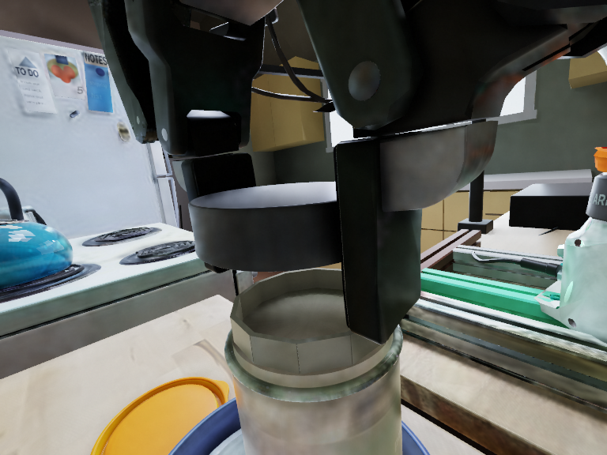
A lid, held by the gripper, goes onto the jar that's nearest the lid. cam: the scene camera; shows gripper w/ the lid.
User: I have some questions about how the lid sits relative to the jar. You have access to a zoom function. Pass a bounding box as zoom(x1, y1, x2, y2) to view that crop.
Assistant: zoom(100, 90, 430, 420)
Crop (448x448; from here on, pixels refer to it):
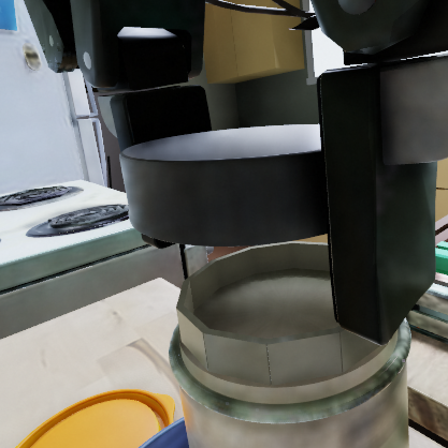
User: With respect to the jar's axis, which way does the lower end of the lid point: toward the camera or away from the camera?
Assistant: Away
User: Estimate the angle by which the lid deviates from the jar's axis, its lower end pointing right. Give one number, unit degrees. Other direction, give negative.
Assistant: -1
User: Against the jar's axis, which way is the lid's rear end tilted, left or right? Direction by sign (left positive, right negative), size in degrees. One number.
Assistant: -1
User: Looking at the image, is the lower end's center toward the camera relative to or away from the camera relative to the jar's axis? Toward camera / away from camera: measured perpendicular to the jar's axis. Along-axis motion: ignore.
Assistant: Away
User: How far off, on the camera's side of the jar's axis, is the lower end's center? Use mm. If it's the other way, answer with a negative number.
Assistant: -2.0
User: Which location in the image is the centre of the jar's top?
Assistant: [283, 278]
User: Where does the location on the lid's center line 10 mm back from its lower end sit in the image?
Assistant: [255, 149]
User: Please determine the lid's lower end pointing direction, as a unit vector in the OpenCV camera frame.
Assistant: [0.07, 0.97, 0.24]
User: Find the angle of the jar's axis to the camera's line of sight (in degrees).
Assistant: 64°
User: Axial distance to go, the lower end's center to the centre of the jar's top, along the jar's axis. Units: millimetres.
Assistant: 17.4 mm
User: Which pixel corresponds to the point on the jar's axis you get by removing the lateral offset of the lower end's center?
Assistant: [274, 197]
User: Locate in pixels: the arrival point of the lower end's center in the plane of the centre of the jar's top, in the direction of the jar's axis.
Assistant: [267, 275]
